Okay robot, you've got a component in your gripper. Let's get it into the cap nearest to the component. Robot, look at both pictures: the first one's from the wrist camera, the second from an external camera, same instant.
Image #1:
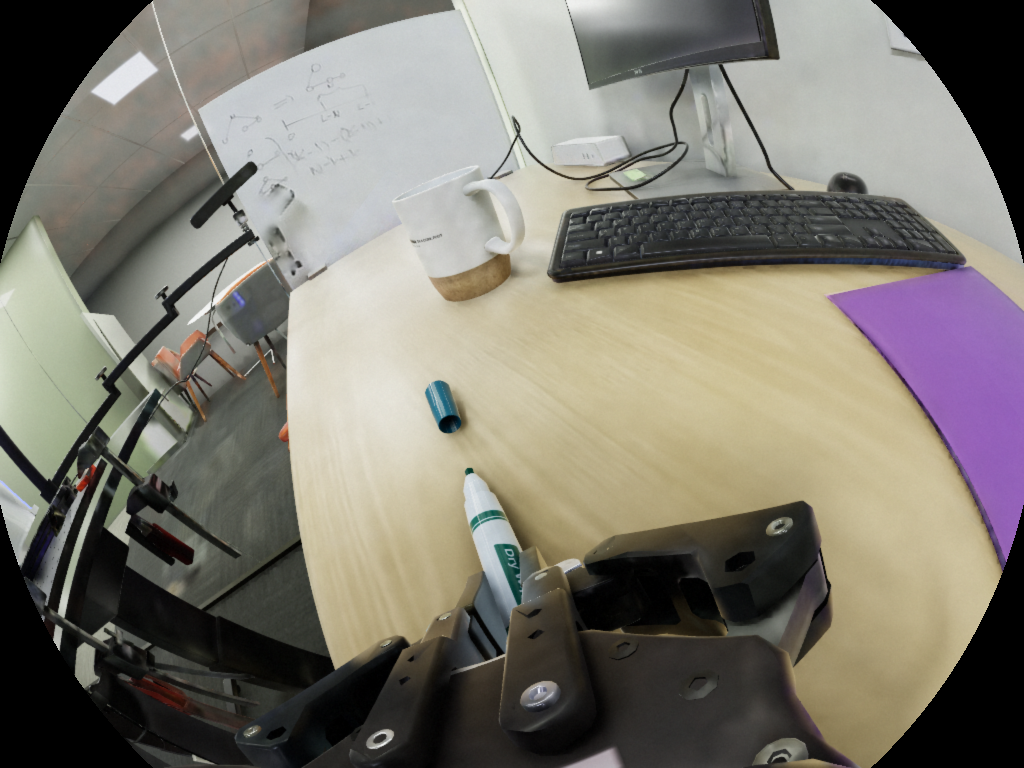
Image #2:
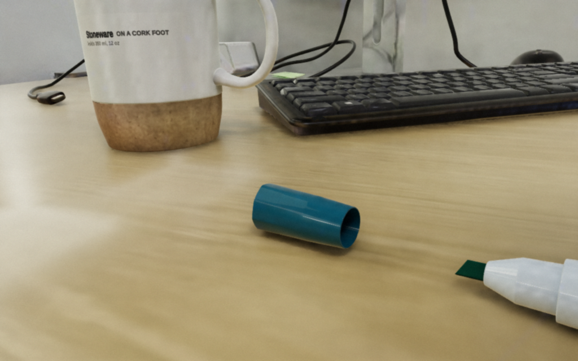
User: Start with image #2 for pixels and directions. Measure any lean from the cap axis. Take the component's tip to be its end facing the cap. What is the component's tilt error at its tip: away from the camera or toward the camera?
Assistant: The tip is off by 2° away from the camera.
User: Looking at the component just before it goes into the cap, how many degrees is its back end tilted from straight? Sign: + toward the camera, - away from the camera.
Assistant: +2°
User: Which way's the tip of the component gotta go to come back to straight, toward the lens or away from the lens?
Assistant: Toward
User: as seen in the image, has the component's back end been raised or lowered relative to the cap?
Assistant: it's been raised.
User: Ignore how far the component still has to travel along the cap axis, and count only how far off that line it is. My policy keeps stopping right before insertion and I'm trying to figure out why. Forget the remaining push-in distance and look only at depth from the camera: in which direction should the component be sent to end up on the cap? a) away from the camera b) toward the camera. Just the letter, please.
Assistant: b
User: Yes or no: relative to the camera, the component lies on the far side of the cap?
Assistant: Yes
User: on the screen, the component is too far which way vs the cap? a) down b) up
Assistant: a
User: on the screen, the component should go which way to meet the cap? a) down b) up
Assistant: b
